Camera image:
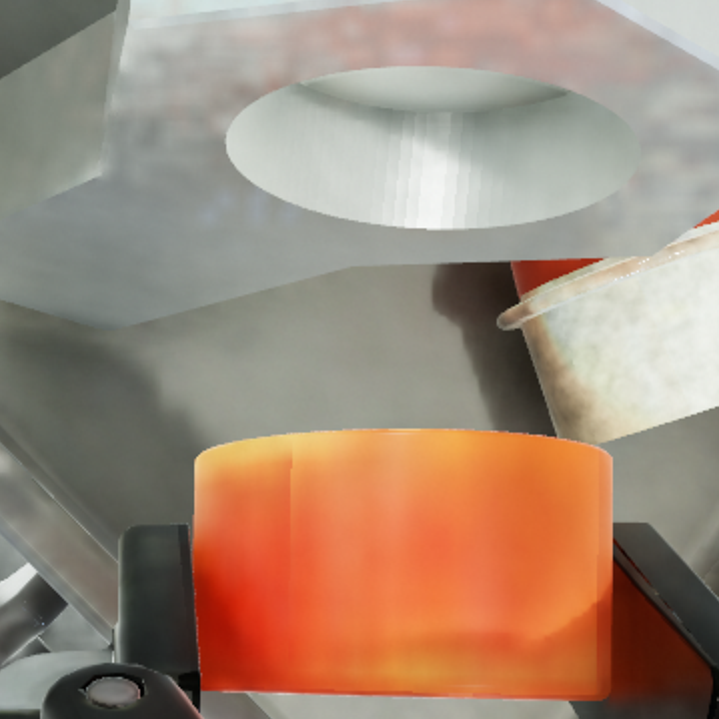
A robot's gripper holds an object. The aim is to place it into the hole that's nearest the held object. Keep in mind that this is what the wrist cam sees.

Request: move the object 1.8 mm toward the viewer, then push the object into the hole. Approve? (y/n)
No. That move goes the wrong way. Swing the object's rear end 5° to the left and 3° toward the viewer, pivoting on its leading end. Shift the object 1.8 mm away from the viewer. Then guide it straight in.
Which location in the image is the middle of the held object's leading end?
(398, 460)
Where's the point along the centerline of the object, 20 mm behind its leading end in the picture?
(396, 650)
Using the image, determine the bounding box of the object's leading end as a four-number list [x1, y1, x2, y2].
[195, 427, 612, 485]
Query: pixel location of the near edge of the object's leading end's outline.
(403, 427)
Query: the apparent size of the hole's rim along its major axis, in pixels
413 px
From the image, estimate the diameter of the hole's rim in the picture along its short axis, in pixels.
162 px
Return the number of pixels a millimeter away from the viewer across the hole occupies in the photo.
3.6
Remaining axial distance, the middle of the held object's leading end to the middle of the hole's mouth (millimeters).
33.8 mm
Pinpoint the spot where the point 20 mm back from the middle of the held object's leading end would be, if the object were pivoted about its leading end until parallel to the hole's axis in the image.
(380, 649)
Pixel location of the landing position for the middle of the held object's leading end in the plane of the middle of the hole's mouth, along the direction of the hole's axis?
(428, 151)
